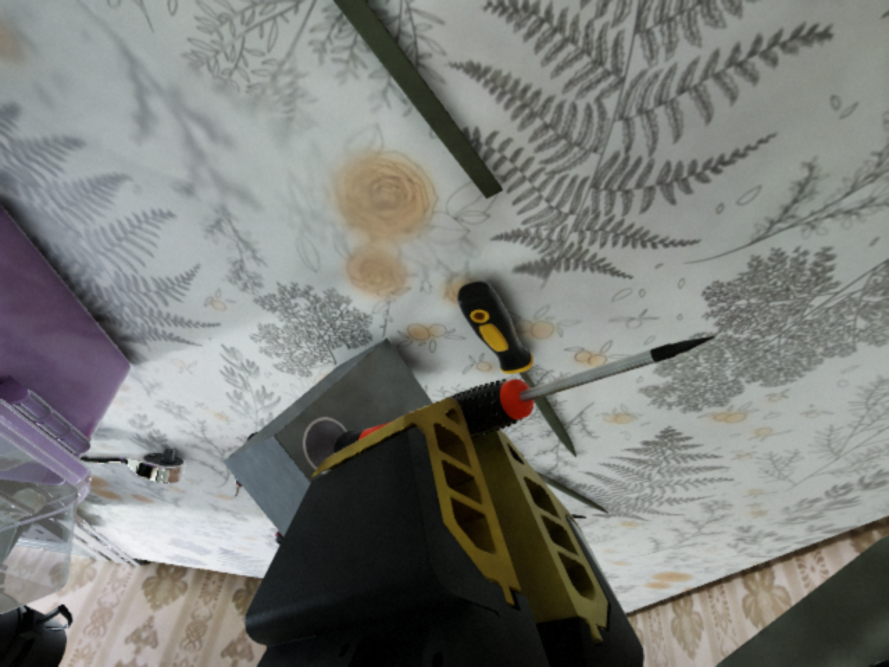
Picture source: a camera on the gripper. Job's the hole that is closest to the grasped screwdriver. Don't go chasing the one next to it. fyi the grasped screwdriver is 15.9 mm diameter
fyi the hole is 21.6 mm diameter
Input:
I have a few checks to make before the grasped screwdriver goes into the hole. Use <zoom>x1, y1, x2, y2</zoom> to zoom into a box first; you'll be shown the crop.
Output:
<zoom>250, 360, 400, 510</zoom>
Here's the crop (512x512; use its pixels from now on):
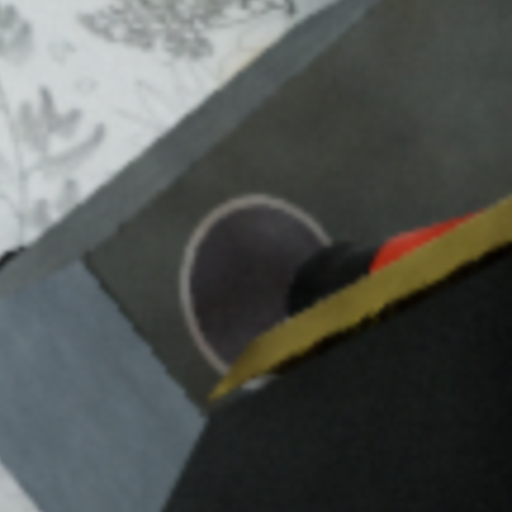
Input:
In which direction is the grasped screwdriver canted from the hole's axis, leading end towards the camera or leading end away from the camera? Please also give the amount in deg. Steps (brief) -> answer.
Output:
If it were straight, the grasped screwdriver would be seen about 39° from end-on
It's seen about 30° from end-on
Its back end leans 39 - 30 = 9° towards the camera, so its leading end points away from the camera
So: 9° away
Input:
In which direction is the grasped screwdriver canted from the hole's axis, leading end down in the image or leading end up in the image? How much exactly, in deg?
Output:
2° up
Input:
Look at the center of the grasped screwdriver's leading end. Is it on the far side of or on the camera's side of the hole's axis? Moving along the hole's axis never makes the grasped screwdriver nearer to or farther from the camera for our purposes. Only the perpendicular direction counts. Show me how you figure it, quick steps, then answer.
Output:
Leading end at [340, 312], hole at [268, 292]
Gap along the axis ≈ 9.7 mm
Pushed straight in, it lands at [292, 331]
Its miss has a component of 9.2 px away from the camera
Scale that way ≈ 6.88 px/mm
Offset = 9.2 / 6.88 = 1.3 mm
So: Far side
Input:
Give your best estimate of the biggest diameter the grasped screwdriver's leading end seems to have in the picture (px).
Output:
136
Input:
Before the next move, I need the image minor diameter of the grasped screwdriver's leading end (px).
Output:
119
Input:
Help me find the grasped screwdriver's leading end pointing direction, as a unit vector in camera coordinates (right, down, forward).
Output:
[-0.62, 0.32, 0.71]
